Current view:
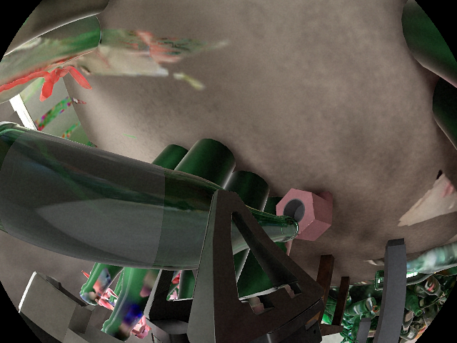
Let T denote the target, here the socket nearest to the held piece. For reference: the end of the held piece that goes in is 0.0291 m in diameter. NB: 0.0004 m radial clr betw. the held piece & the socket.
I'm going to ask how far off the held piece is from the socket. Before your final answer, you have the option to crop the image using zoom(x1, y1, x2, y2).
zoom(220, 150, 330, 260)
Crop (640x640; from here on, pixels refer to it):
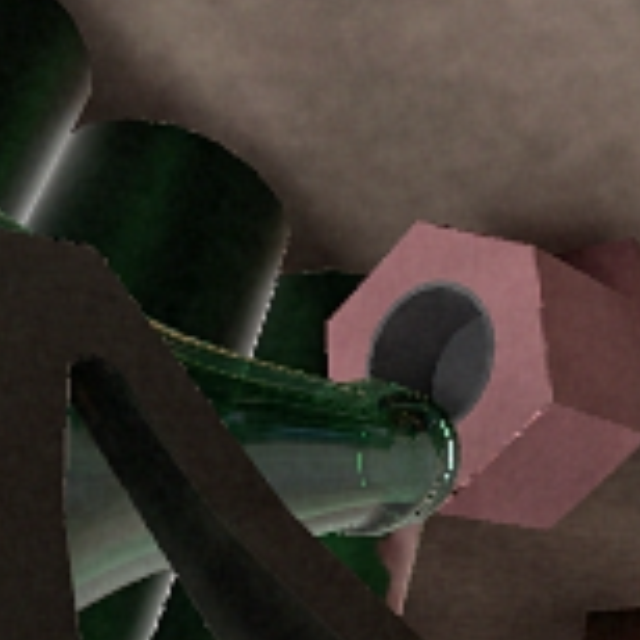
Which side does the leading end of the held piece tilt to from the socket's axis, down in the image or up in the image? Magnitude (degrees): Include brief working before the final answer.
Leading end at (407, 457)
50 mm back along its center line: (233, 454)
If it were straight, that would be at (224, 412)
The difference has a component of 35.7 px down in the image
At about 6.16 px/mm, that's 35.7 / 6.16 = 5.8 mm
Its rear end leans asin(5.8 / 50) = 7° that way, so its leading end points up in the image
Answer: 7 degrees up
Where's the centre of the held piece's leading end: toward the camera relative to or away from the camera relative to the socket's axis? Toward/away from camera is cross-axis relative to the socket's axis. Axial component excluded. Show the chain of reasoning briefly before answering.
Leading end at (407, 457), socket at (427, 358)
Gap along the axis ≈ 3.6 mm
Pushed straight in, it lands at (418, 460)
Its miss has a component of 22.0 px toward the camera
Scale that way ≈ 3.86 px/mm
Offset = 22.0 / 3.86 = 5.7 mm
Answer: Toward
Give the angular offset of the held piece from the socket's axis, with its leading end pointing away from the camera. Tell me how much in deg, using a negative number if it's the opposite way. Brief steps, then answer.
Leading end at (407, 457)
50 mm back along its center line: (233, 454)
If it were straight, that would be at (224, 412)
The difference has a component of 19.6 px toward the camera
At about 4.15 px/mm, that's 19.6 / 4.15 = 4.7 mm
Its rear end leans asin(4.7 / 50) = 5° that way, so its leading end points away from the camera
Answer: 5
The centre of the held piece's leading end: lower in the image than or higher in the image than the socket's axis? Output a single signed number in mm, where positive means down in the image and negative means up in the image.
19.9
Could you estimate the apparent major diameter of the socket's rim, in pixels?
149
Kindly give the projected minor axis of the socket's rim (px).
113
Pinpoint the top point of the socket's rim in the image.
(448, 287)
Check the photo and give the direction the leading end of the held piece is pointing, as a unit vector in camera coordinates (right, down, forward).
[0.80, 0.24, 0.55]
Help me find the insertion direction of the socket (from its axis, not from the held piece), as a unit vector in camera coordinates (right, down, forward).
[0.82, 0.36, 0.45]
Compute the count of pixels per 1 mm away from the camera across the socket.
3.8
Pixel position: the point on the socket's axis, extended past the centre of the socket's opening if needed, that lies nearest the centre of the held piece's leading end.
(417, 355)
